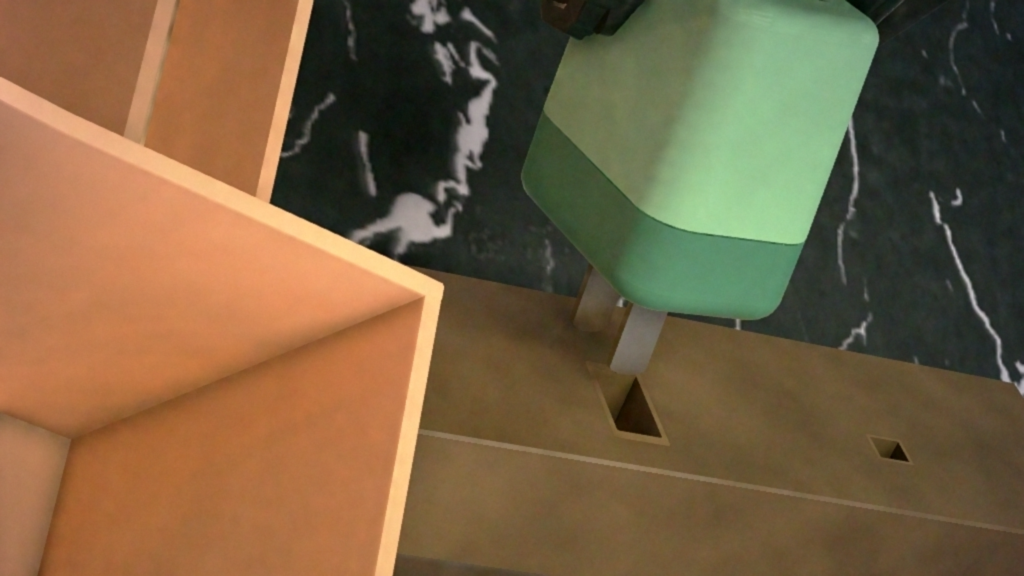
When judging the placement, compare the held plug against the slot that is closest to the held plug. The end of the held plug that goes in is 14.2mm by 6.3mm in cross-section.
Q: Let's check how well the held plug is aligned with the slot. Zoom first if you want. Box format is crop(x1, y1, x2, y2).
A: crop(400, 0, 960, 560)
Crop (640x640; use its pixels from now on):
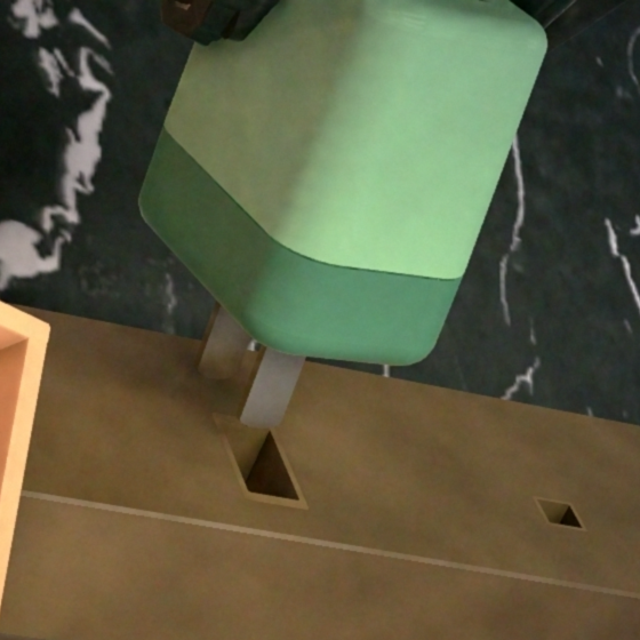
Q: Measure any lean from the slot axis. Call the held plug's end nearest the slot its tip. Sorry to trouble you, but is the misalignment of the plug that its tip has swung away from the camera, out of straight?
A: No
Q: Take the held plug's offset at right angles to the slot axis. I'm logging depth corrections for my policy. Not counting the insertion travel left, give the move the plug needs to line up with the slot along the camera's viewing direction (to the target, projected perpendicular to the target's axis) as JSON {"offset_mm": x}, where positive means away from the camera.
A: {"offset_mm": -4.0}
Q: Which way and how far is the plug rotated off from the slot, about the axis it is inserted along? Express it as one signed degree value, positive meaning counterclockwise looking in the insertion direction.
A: +10°
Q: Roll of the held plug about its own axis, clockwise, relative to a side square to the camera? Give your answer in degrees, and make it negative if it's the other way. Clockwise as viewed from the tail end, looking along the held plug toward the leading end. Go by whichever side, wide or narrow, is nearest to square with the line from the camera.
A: -35
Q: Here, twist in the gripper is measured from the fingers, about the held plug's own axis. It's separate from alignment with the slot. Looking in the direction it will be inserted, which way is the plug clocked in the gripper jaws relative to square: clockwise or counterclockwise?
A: Counterclockwise
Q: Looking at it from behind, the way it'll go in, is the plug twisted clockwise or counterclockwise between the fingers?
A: counterclockwise
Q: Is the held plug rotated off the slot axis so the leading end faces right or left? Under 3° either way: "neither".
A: Right
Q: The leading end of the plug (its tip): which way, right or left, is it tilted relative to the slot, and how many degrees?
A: Right, 4°
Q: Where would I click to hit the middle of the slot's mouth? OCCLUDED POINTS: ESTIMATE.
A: x=259, y=460
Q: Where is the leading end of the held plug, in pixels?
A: x=233, y=401
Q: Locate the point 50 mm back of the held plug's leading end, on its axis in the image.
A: x=367, y=42
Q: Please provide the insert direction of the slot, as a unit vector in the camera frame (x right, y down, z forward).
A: [-0.34, 0.81, 0.47]
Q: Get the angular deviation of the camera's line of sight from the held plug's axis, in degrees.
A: 67°
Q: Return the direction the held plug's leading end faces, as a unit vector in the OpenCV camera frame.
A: [-0.31, 0.88, 0.37]
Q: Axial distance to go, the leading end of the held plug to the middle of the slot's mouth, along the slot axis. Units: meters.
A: 0.0040 m
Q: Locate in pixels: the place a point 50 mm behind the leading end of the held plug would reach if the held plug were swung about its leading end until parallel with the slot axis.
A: x=386, y=64
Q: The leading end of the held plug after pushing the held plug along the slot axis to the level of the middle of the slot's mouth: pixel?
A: x=222, y=425
